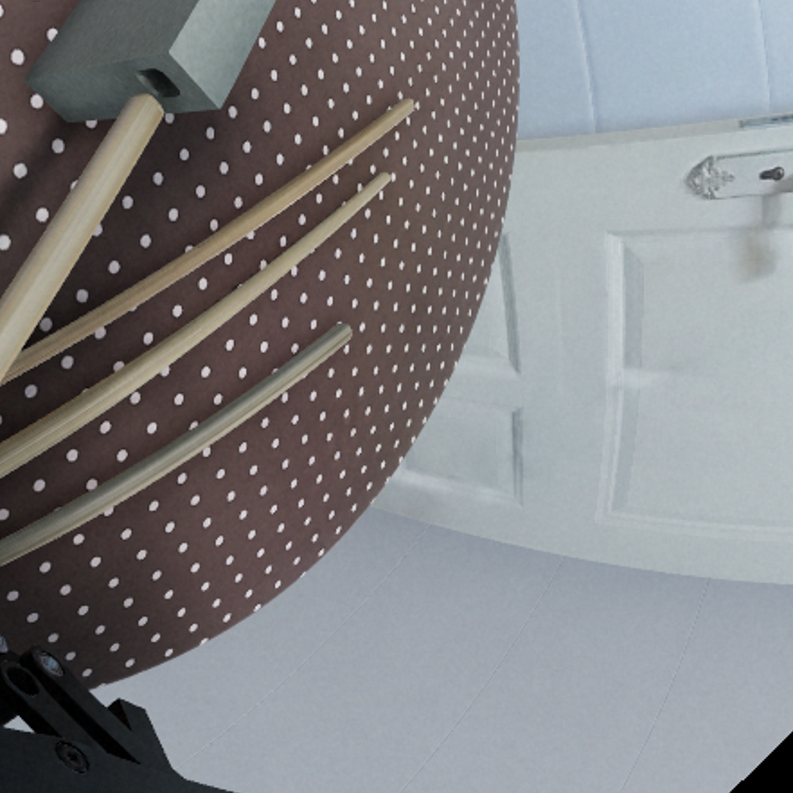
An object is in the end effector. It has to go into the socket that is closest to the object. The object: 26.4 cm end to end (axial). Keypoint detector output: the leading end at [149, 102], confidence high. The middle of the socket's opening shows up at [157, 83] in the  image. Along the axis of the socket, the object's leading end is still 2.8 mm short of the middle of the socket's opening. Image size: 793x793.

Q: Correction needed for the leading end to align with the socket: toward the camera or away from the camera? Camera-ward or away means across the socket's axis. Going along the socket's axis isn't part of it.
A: Toward
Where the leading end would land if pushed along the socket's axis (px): [155, 91]
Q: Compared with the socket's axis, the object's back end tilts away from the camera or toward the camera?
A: Toward
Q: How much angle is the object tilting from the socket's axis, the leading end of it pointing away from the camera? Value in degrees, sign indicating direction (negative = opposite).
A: 6.7
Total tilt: 6.7°
